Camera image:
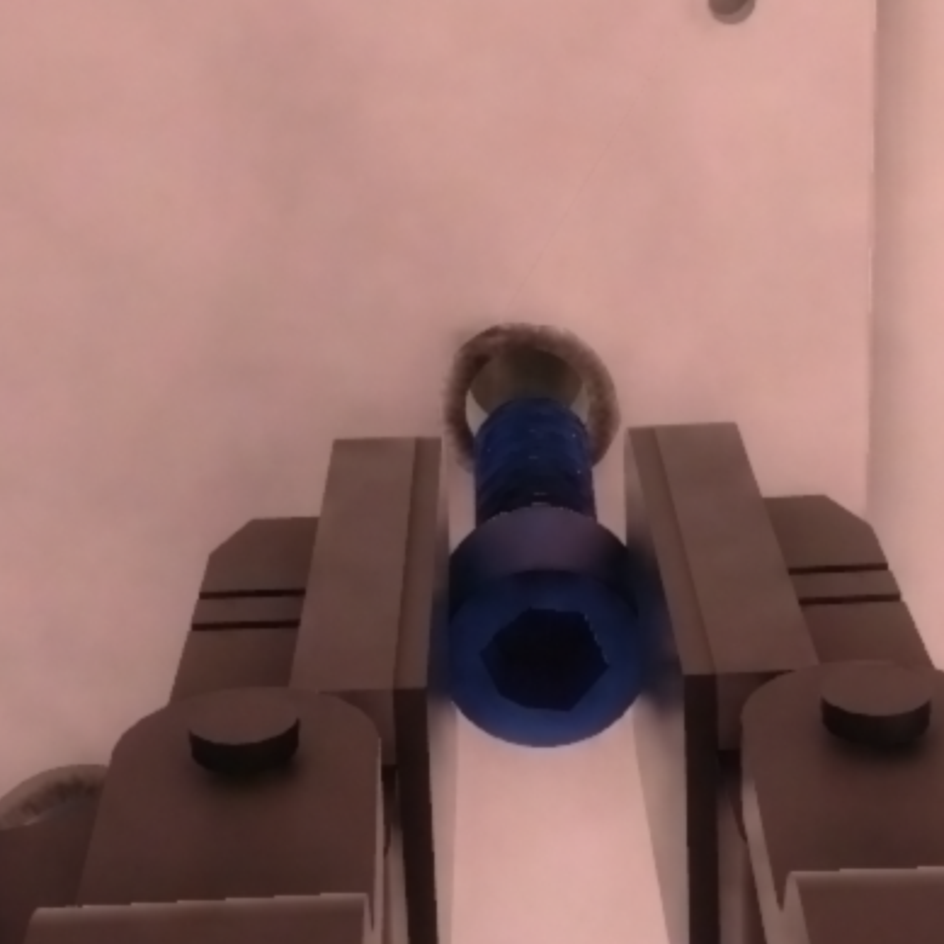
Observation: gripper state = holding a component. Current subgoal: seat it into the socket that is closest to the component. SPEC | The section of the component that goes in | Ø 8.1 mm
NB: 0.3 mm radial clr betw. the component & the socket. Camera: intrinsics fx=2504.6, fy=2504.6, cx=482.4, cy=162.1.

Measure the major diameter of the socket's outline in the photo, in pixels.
124 px
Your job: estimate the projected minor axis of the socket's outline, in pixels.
119 px
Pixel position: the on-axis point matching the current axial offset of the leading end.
[528, 418]
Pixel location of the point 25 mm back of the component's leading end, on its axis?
[542, 634]
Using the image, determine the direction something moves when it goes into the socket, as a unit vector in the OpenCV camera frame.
[0.00, -0.19, 0.98]
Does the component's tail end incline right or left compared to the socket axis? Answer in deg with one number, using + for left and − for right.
0
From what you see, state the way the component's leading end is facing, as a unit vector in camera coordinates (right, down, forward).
[-0.01, -0.35, 0.93]
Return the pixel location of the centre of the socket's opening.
[527, 408]
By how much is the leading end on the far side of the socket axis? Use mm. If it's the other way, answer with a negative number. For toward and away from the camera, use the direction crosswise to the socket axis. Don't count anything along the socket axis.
2.0
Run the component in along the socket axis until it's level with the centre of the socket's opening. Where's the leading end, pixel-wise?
[530, 435]
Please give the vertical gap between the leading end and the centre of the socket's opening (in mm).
2.6 mm
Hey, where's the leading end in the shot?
[531, 445]
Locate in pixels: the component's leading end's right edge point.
[589, 442]
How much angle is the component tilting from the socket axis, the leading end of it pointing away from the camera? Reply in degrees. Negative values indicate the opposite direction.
-10
